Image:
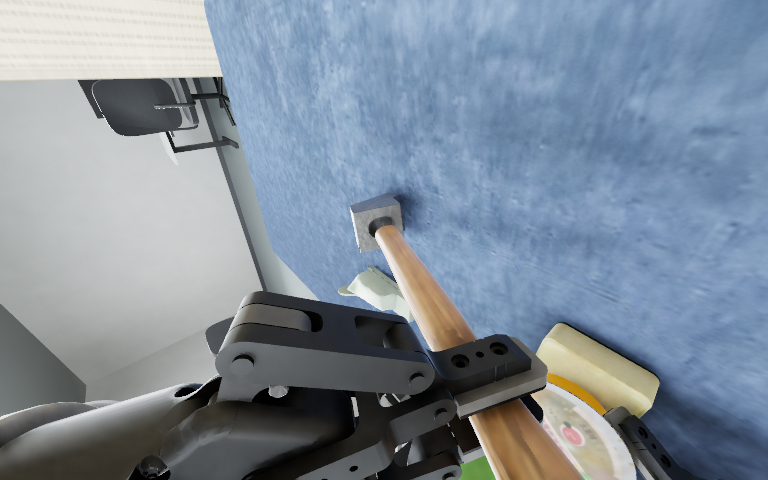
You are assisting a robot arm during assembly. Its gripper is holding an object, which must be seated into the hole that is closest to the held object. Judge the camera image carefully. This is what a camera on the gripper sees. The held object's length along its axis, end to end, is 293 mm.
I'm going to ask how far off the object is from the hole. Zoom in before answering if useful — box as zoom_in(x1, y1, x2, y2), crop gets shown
zoom_in(330, 190, 430, 290)
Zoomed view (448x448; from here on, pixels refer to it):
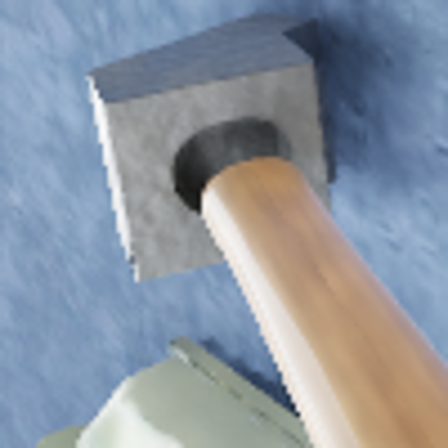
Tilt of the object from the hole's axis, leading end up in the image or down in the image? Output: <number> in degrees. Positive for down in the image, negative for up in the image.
1.0
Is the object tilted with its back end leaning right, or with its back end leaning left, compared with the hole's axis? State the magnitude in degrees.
left, 2.1 degrees
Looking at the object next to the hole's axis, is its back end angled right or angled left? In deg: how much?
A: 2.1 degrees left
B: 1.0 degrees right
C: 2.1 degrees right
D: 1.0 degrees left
A
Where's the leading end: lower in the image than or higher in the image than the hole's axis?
lower
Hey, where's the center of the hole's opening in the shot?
(233, 167)
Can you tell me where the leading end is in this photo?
(254, 196)
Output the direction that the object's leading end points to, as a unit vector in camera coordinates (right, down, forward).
[-0.18, -0.34, 0.92]
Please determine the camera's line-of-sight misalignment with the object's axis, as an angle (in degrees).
21.8 degrees
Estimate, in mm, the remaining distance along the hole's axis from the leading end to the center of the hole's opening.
Can't tell exactly from this far: roughly 0 to 21 mm. A closer look would settle it.
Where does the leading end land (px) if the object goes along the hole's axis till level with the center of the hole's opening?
(239, 175)
